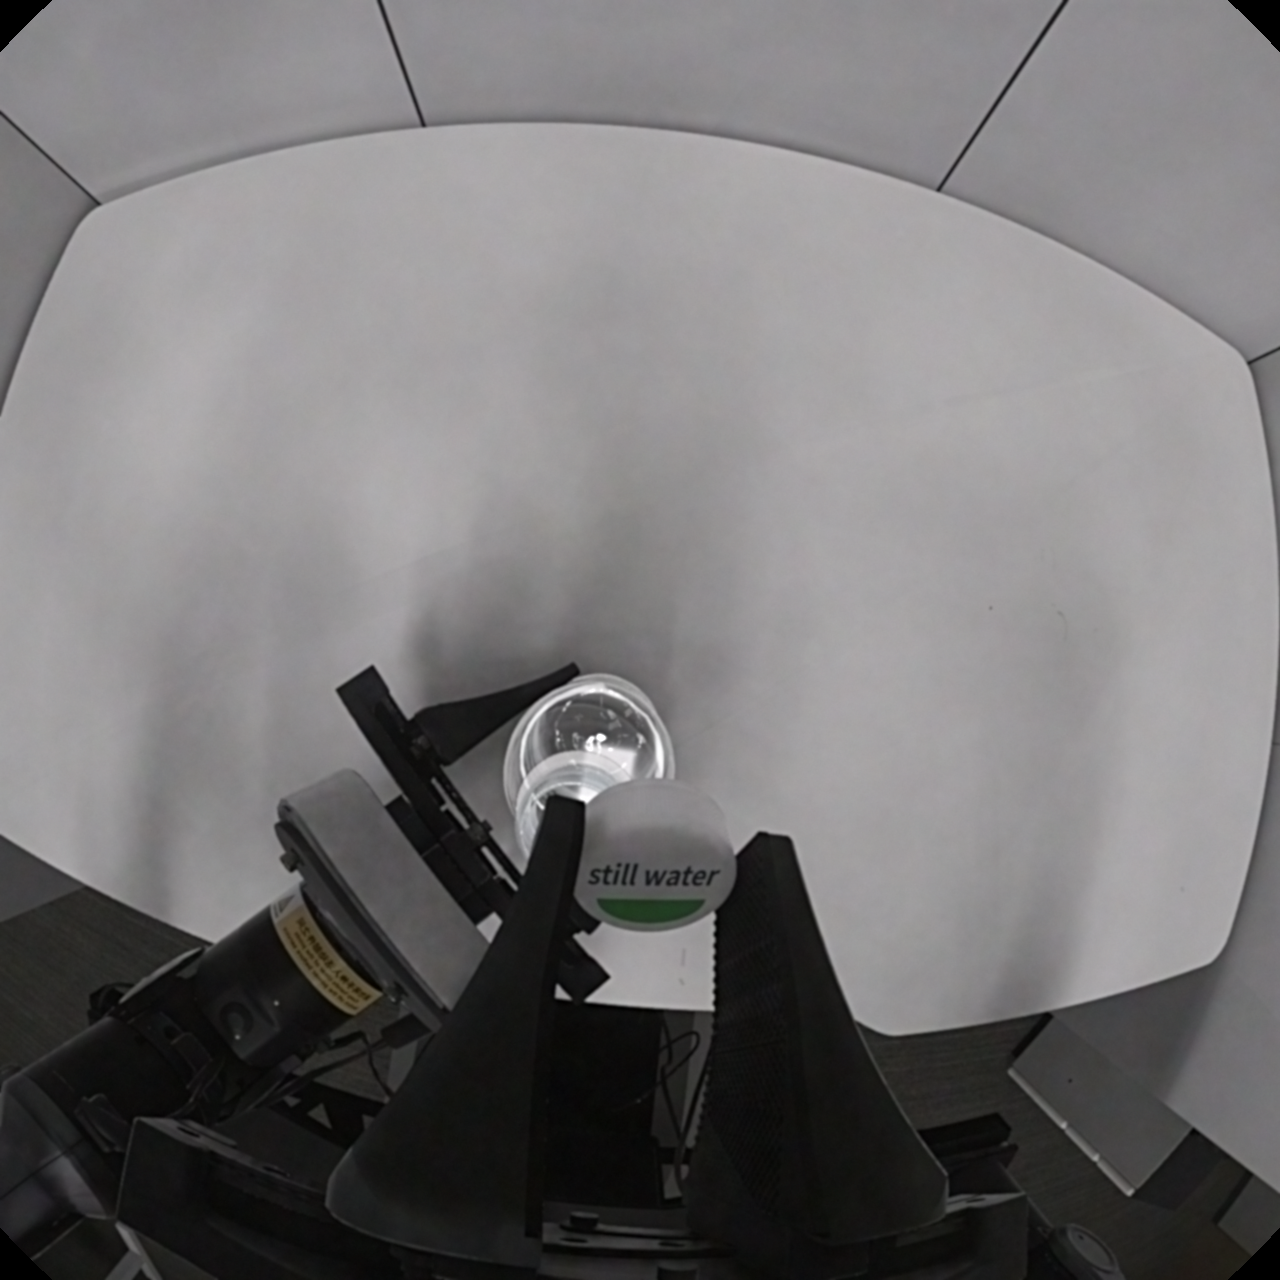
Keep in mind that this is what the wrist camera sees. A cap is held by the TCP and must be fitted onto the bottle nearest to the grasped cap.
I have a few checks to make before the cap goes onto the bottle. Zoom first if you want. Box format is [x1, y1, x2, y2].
[370, 610, 850, 1090]
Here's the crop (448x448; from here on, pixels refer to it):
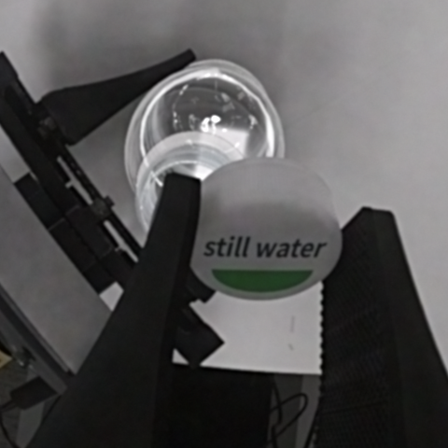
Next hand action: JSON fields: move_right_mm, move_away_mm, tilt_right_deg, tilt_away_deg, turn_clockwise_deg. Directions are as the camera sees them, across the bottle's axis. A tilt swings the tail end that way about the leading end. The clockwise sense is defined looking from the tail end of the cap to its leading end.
{"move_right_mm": -16.3, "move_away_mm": 4.3, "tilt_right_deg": -2, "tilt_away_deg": -25, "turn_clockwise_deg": 0}
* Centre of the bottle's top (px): [189, 208]
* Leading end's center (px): [261, 214]
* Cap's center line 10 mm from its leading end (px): [264, 247]
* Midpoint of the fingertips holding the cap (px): [268, 219]
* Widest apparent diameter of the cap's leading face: 147 px
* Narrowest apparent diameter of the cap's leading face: 107 px
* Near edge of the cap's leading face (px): [269, 156]
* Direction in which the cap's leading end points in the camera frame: [-0.04, -0.40, 0.92]
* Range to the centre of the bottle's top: 13.6 cm
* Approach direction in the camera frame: [-0.03, 0.03, 1.00]
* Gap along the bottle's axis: 15 mm
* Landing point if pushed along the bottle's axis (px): [258, 196]
